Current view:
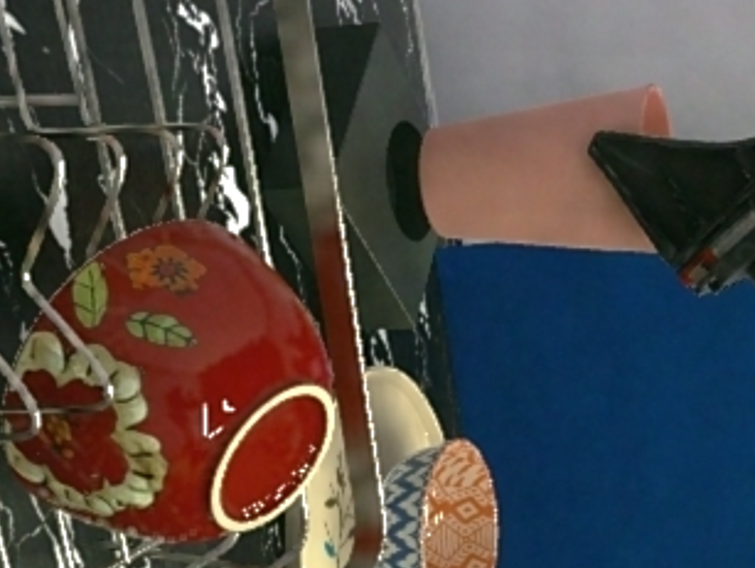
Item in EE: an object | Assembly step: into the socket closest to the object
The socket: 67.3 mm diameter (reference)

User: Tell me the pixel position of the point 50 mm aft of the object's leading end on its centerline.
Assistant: (522, 178)

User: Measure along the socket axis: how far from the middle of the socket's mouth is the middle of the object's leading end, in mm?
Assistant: 20.2 mm

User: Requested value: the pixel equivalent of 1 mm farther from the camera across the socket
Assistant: 0.7

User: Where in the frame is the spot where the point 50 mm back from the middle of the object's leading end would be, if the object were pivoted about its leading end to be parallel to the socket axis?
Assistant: (521, 178)

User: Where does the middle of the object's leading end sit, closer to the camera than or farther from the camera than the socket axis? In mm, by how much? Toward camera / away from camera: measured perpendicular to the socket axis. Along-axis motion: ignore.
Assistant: Hard to tell from this view: probably between 12.0 mm closer and 3.0 mm farther. I'd look again from closer, or from another side.

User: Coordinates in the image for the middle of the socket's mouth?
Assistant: (411, 182)

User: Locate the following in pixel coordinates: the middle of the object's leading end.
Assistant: (439, 183)

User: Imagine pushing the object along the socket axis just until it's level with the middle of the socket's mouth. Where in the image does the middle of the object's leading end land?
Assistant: (406, 185)

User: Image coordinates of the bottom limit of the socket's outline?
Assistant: (417, 241)
